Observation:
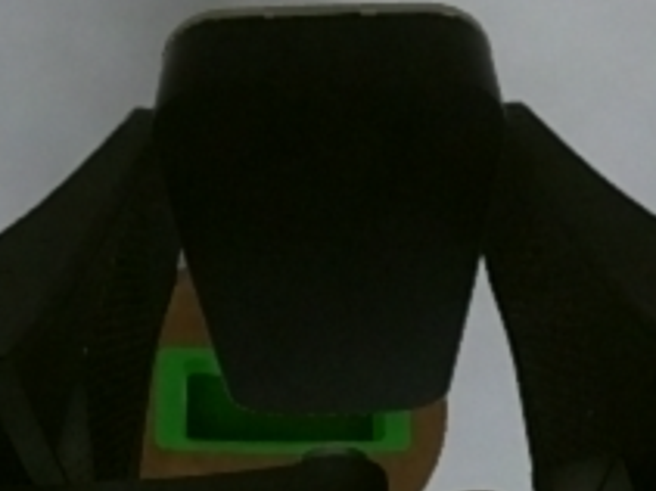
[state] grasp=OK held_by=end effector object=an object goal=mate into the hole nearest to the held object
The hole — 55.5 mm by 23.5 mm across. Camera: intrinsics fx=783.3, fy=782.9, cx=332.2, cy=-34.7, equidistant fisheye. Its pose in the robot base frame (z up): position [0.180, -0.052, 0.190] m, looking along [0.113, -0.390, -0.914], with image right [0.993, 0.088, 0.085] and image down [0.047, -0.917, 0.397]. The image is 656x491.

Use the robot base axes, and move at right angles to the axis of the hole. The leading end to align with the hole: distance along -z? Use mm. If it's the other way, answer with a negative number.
+0.4
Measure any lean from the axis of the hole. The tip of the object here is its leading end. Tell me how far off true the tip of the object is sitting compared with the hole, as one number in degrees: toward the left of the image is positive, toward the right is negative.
-7.7°
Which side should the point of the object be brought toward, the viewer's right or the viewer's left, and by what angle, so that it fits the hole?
The viewer's left, 7.7°
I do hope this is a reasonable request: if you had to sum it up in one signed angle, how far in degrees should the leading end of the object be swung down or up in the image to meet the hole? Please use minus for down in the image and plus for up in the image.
+11.9°
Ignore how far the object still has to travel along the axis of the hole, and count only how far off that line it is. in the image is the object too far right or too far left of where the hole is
too far right
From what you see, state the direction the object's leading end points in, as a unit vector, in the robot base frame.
[0.12, -0.97, -0.21]
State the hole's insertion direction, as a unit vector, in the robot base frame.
[0.00, -0.91, -0.41]
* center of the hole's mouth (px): (283, 401)
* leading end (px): (338, 382)
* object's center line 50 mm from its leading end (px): (334, 278)
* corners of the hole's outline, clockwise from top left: (183, 357), (382, 361), (386, 441), (179, 438)
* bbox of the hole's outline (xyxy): [179, 357, 386, 441]
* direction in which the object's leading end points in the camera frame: [0.02, 0.81, 0.58]
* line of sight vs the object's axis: 24.0°
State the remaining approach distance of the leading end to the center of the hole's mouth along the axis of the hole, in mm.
Hard to tell from nearly end-on: probably 11 to 34 mm. A look from the side would help.
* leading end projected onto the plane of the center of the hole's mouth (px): (326, 403)
